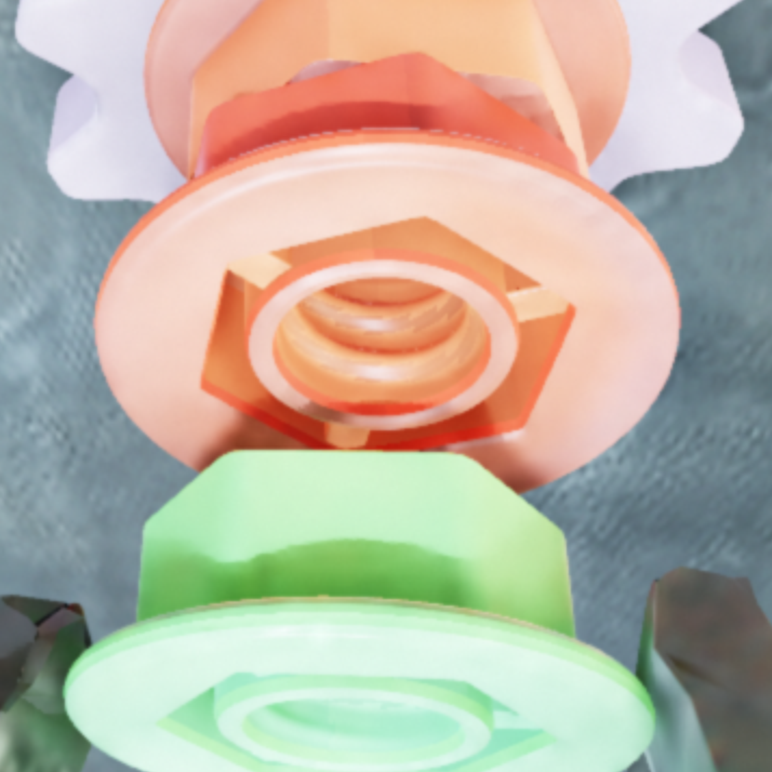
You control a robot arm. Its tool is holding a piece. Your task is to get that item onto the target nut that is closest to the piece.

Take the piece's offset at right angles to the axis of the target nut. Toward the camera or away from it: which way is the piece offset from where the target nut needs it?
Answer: Away
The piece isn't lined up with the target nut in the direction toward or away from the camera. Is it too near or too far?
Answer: Too far
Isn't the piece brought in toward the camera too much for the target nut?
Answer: No
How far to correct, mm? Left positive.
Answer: -2 mm
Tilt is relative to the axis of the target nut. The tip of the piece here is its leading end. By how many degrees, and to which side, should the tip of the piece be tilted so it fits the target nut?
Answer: 2° to the left
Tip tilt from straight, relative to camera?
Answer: 10° toward the camera.
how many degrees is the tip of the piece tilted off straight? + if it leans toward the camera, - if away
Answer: +10°
